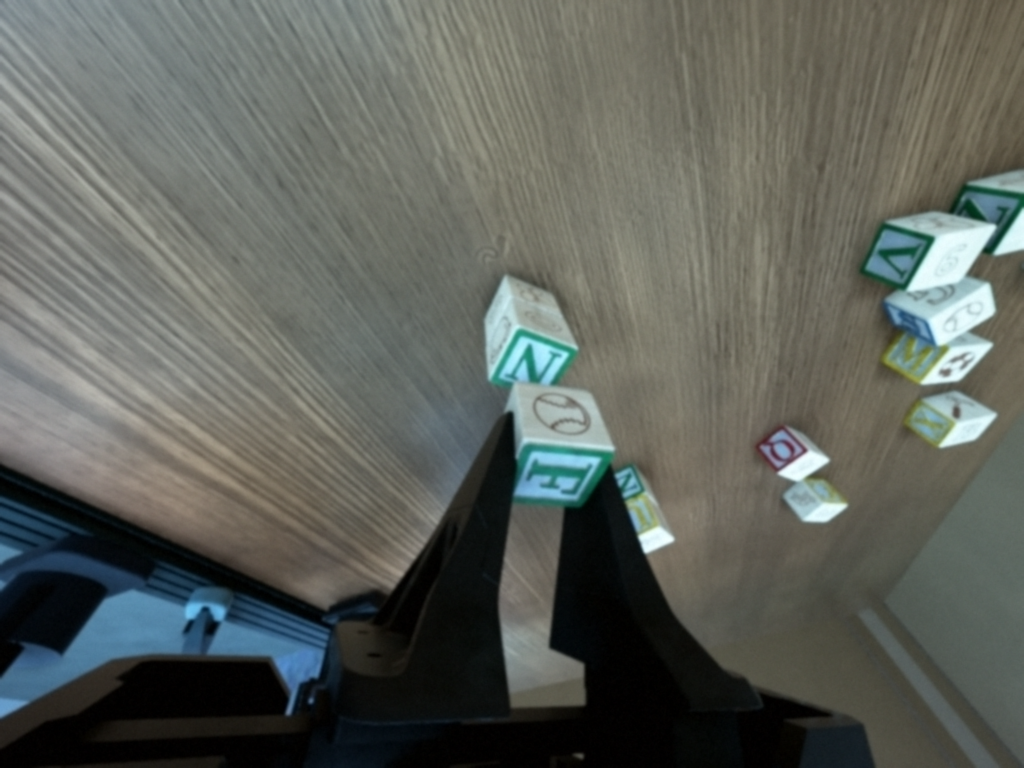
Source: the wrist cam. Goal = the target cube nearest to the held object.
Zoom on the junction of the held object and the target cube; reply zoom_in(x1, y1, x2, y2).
zoom_in(430, 290, 670, 530)
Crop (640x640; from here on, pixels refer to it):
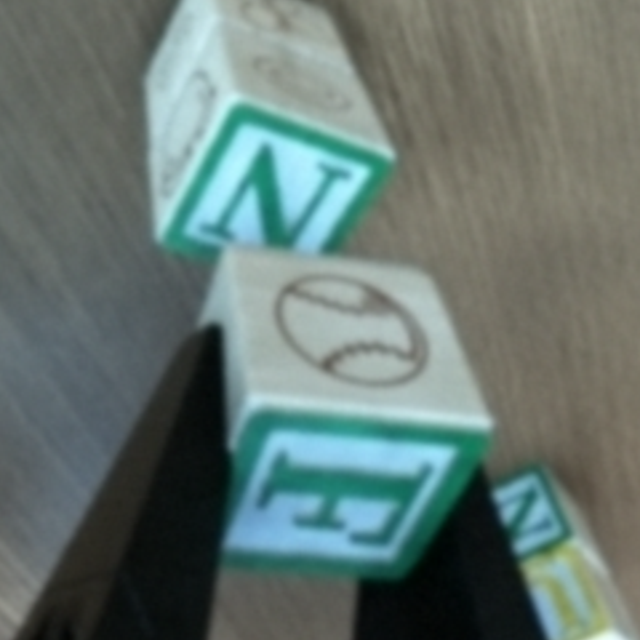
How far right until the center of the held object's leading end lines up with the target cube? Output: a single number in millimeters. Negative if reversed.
1.7
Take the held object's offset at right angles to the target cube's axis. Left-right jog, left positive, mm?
-1.7 mm
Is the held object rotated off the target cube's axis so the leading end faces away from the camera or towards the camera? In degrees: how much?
0 degrees
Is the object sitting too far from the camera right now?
Yes
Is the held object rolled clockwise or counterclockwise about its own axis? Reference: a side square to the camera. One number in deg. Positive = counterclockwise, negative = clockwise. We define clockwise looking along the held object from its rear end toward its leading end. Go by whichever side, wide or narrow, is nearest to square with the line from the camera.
-27
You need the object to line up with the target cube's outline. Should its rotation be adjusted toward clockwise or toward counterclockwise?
It should be adjusted toward clockwise.
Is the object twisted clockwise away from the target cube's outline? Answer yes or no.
No
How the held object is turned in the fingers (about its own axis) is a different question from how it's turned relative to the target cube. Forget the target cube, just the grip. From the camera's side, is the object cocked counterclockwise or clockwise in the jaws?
counterclockwise
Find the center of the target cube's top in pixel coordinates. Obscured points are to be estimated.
(275, 204)
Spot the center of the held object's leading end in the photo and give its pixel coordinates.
(297, 332)
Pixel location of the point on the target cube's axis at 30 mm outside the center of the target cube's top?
(309, 331)
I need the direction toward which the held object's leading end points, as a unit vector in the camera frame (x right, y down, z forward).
[-0.10, -0.62, 0.78]
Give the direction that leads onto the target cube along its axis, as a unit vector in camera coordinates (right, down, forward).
[-0.11, -0.61, 0.78]
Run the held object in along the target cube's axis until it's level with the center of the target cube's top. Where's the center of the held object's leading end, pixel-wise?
(271, 228)
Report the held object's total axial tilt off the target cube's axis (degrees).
1 degree
